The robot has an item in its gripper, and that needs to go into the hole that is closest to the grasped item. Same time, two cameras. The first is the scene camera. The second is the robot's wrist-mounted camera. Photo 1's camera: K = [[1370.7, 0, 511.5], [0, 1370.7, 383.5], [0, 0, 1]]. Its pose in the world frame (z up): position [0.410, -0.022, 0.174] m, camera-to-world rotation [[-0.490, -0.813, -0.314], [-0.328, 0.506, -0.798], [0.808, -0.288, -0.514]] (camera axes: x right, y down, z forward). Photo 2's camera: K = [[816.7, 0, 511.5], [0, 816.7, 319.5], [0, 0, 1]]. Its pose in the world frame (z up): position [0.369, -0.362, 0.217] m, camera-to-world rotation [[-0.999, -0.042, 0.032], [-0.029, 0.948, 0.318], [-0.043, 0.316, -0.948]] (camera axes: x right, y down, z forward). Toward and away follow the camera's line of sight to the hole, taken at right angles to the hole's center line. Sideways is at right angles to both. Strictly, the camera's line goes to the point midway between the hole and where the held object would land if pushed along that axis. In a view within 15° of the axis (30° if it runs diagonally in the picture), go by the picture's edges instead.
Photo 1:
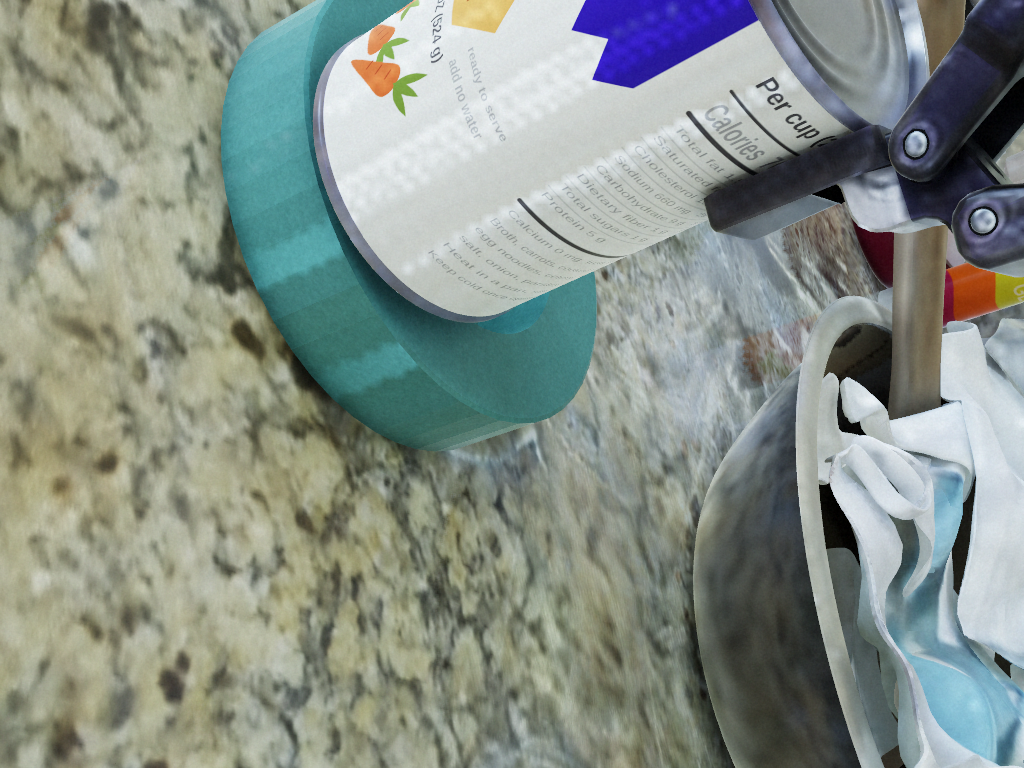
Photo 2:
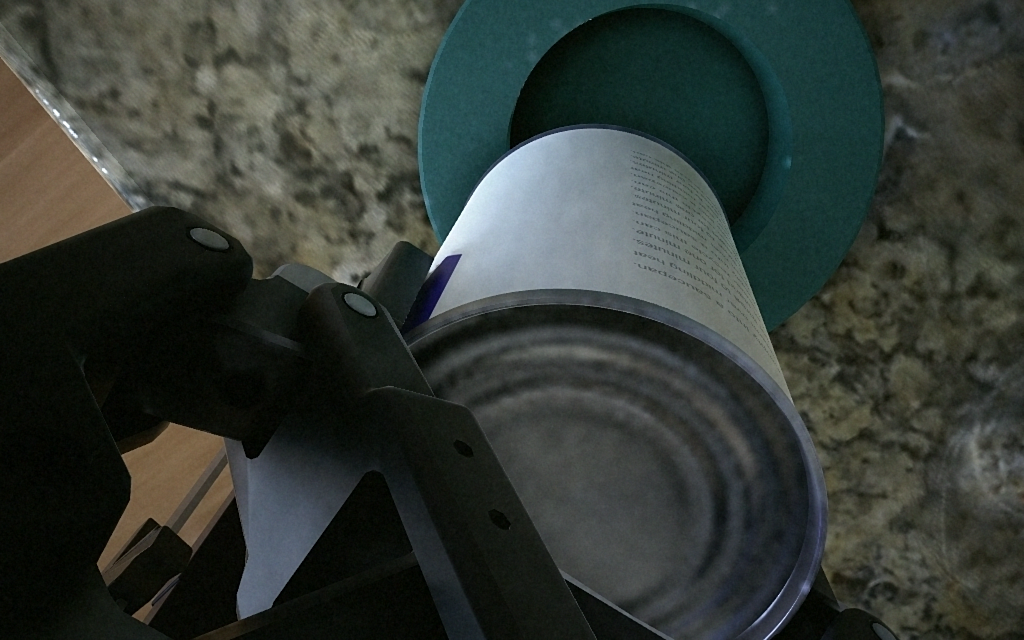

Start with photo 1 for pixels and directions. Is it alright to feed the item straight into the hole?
Not yet. Tilt the item's rear end 3 deg toward the bottom of the picture and 7 deg to the far side, pivoting on its leading end. Shift the item 8.2 mm toward the bottom of the picture and 30.2 mm to the far side. Then push it straight in.
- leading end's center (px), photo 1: x=432, y=177
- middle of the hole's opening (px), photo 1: x=470, y=196
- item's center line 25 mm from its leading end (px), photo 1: x=506, y=135
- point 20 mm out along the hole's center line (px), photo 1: x=531, y=168
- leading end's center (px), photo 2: x=591, y=262
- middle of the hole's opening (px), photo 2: x=647, y=155
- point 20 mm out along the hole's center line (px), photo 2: x=656, y=165
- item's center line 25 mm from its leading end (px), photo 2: x=587, y=298
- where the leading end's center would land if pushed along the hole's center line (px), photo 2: x=589, y=253
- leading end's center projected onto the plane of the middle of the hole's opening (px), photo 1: x=401, y=191
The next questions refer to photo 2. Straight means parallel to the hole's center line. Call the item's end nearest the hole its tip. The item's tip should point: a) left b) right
a
